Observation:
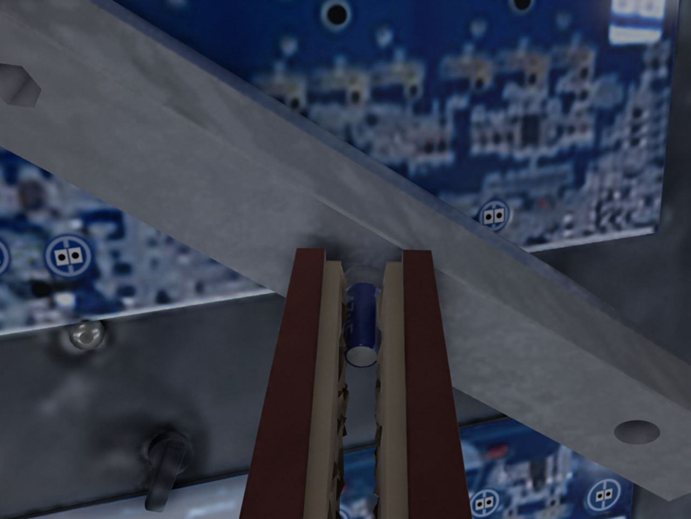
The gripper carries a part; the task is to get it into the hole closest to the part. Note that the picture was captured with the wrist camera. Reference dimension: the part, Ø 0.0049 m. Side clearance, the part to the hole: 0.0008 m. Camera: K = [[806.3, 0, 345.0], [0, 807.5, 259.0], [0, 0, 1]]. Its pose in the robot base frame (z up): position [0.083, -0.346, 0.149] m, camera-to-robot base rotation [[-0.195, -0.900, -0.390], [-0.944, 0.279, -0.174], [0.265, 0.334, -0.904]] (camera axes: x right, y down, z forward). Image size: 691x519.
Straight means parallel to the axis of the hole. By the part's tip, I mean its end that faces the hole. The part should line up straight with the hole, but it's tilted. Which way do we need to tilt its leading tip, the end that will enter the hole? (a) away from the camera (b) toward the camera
b
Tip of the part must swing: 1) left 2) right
2
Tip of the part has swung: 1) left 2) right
1
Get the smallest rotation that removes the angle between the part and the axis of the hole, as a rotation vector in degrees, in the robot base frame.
[-7, -3, -1]
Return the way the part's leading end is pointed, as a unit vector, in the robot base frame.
[0.31, -0.35, -0.88]
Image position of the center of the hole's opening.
(367, 282)
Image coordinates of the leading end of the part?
(363, 293)
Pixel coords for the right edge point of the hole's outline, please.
(392, 287)
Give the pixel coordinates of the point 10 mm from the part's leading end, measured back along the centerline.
(361, 350)
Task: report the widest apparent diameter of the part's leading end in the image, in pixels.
38 px
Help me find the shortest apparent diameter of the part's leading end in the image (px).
27 px
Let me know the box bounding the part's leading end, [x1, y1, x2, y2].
[344, 279, 382, 306]
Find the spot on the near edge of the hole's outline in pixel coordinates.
(370, 265)
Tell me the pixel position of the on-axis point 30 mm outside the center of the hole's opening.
(327, 487)
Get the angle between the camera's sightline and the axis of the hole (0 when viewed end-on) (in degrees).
48 degrees
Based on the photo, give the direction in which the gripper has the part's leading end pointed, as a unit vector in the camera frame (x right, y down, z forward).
[0.04, -0.67, 0.74]
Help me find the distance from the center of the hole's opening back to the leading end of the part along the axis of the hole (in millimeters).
2 mm
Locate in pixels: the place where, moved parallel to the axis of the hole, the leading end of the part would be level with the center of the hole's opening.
(365, 282)
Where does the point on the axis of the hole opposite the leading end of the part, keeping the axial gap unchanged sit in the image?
(365, 292)
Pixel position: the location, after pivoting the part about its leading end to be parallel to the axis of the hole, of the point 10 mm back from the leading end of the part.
(351, 353)
